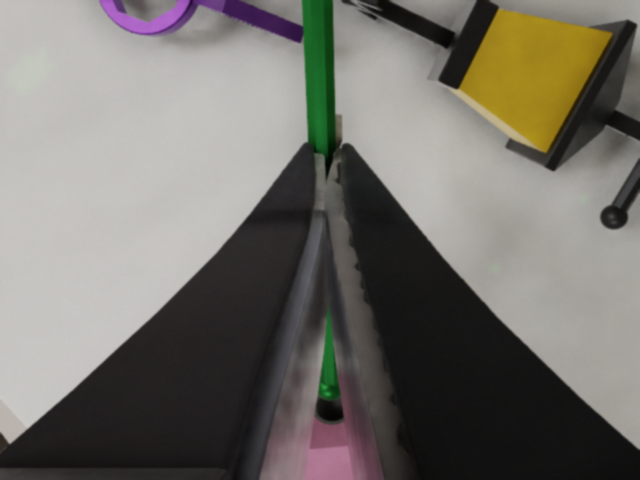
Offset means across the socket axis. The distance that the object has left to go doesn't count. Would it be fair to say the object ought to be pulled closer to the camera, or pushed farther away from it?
pushed
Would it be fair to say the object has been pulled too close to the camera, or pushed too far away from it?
pulled
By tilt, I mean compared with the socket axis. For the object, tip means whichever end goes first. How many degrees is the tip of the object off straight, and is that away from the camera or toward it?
9.6°, toward the camera
